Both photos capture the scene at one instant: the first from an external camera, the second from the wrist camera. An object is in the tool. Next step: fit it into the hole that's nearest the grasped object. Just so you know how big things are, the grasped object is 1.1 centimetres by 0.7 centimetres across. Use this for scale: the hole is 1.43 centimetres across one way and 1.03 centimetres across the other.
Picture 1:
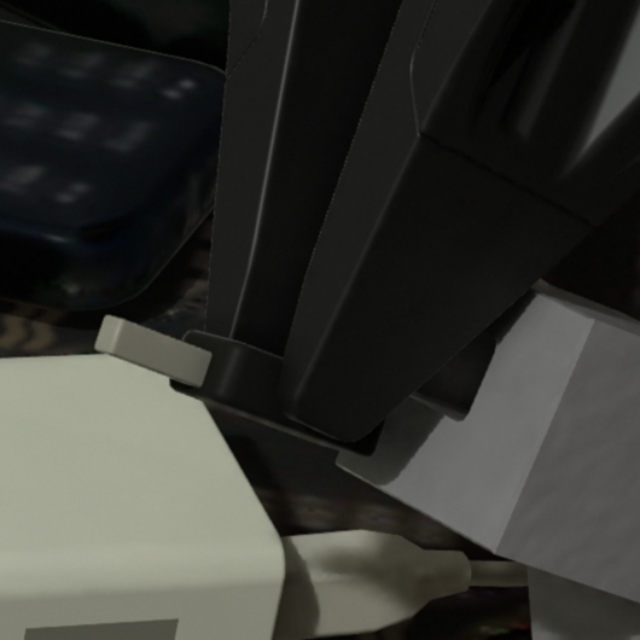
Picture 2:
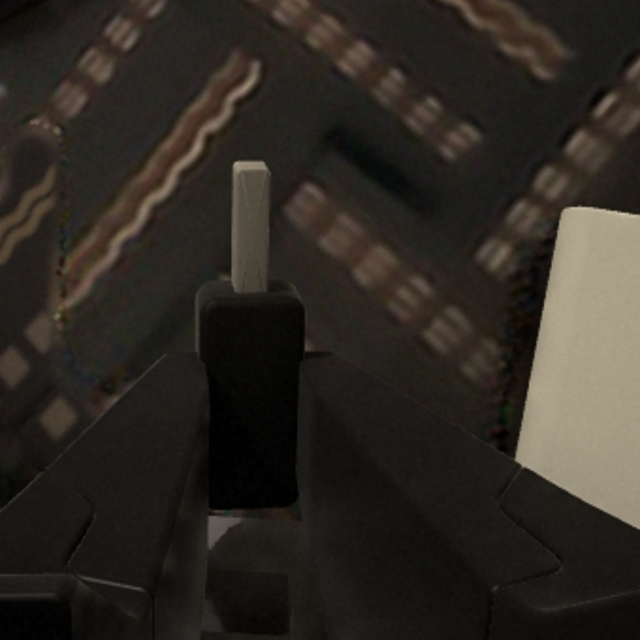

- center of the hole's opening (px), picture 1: (445,363)
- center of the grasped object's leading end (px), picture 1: (360,424)
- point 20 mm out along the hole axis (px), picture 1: (312,314)
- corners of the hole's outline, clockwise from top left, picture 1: (427,303), (500,339), (463,425), (391,387)
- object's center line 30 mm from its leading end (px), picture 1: (157,347)
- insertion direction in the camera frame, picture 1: [0.70, 0.29, 0.66]
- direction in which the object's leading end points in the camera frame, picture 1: [0.69, 0.30, 0.66]
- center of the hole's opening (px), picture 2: (221,599)
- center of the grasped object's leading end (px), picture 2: (246,495)
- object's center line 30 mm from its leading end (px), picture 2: (250,232)
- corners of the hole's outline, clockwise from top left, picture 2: (157,566), (291,573), (293,636), (145,627)
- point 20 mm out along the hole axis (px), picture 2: (225,416)
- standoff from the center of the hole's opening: 6 mm
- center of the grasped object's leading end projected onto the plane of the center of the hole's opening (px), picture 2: (245,546)
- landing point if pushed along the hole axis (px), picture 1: (400,438)
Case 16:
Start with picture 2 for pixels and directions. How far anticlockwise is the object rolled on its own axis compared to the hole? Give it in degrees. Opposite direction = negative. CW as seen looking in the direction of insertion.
8
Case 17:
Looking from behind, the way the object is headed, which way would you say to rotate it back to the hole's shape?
Clockwise.
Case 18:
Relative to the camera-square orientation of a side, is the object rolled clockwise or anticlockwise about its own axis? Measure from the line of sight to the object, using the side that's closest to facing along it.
anticlockwise
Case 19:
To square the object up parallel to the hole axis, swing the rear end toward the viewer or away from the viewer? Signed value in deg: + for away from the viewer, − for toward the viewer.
1
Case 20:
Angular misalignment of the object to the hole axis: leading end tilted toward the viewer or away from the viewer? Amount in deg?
away, 1°
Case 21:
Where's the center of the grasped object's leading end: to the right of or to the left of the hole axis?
right
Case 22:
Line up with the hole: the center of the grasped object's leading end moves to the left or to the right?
left
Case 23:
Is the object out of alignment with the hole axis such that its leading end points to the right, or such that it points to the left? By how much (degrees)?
0°
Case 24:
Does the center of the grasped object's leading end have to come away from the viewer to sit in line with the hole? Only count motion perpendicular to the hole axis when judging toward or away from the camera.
no
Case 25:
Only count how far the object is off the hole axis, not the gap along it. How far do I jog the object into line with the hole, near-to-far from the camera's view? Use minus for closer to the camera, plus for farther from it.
-10 mm
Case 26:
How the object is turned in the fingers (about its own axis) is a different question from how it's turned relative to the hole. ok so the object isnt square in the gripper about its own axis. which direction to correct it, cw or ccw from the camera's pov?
cw
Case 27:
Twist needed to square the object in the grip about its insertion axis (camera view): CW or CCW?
CW
